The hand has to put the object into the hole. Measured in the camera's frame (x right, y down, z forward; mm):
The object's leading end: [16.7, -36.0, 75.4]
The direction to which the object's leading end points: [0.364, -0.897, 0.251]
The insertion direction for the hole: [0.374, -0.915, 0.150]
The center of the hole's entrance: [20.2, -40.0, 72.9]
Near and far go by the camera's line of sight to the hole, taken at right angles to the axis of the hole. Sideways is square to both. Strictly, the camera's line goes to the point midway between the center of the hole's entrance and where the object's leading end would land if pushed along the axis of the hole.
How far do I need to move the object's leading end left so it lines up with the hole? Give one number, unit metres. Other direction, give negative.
-0.0019

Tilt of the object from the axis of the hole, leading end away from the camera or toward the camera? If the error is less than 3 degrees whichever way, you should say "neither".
away

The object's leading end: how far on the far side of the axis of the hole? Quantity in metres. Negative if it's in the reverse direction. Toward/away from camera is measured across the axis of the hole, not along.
0.0032
